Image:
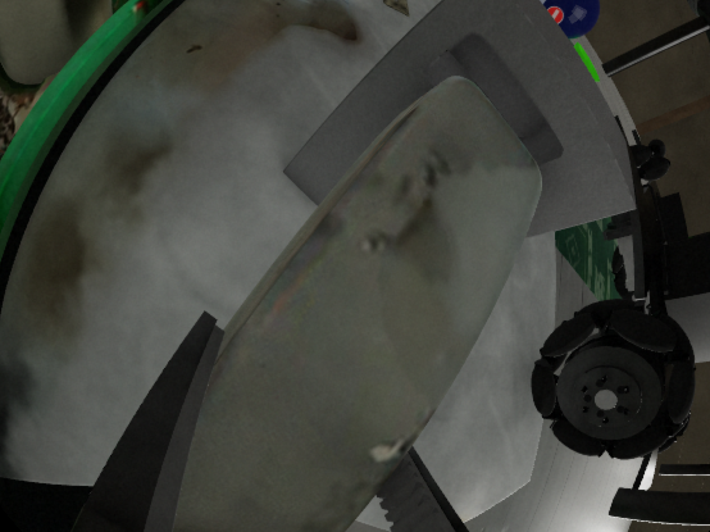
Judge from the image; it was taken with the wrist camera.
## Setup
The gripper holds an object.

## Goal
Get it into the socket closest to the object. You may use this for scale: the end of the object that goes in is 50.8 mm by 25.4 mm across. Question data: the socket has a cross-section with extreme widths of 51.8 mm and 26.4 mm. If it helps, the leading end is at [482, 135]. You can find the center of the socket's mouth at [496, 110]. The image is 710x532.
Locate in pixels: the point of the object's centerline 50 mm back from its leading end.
[414, 252]
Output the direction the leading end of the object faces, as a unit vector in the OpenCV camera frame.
[0.55, -0.76, 0.36]
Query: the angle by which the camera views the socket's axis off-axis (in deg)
30°
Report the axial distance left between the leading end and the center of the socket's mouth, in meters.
0.0049 m
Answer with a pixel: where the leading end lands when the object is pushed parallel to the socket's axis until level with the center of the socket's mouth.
[485, 128]
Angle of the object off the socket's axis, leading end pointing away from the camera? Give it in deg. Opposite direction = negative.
-9
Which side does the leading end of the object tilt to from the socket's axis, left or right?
right
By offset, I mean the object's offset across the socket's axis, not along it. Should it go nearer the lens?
Yes
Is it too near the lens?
No
